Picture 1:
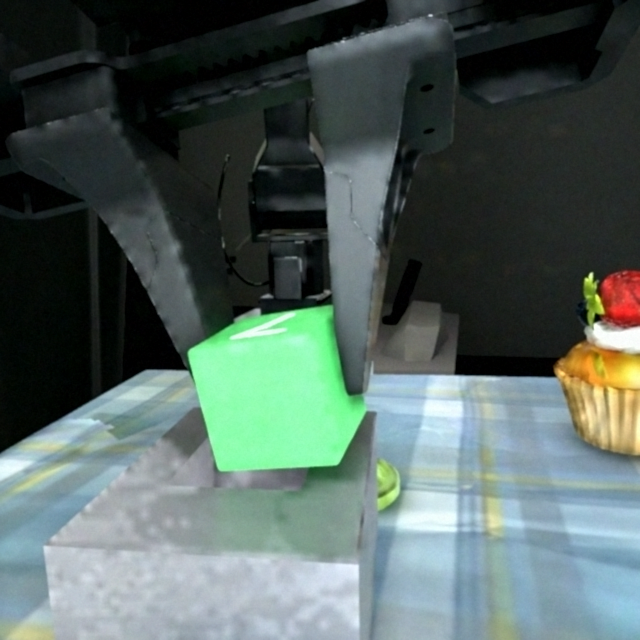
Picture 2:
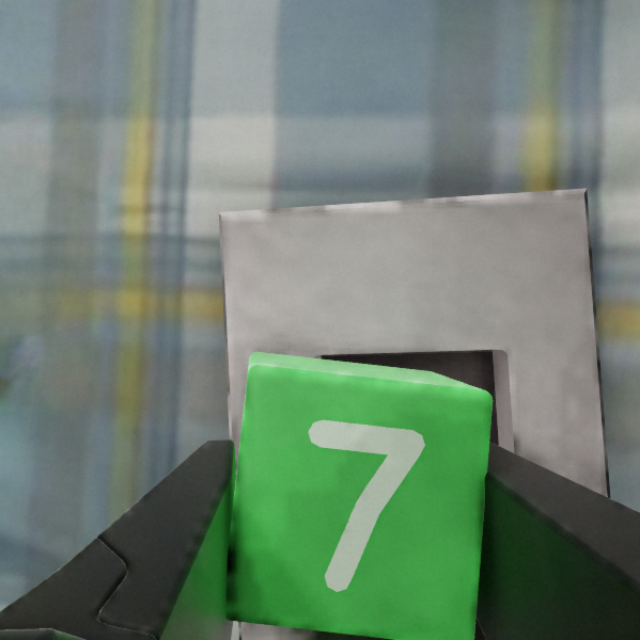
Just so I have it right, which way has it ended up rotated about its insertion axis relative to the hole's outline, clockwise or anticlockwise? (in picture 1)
Clockwise
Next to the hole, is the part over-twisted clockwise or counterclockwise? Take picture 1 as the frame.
clockwise
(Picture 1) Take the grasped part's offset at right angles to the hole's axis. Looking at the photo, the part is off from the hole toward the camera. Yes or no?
Yes
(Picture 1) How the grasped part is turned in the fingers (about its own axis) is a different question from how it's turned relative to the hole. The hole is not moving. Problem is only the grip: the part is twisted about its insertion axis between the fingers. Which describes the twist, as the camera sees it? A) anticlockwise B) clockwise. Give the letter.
B
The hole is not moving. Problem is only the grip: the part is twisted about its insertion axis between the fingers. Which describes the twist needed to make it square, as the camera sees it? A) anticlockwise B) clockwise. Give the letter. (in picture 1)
A
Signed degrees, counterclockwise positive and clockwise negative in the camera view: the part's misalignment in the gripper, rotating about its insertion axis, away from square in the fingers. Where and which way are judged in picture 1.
-7.9°
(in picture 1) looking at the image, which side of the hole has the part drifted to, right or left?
right
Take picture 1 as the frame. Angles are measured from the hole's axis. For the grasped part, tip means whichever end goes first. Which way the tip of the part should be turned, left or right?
It should be turned to the left.
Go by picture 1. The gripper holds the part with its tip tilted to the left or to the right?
The tip is tilted to the right.
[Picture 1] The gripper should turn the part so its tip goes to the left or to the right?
So the tip goes to the left.
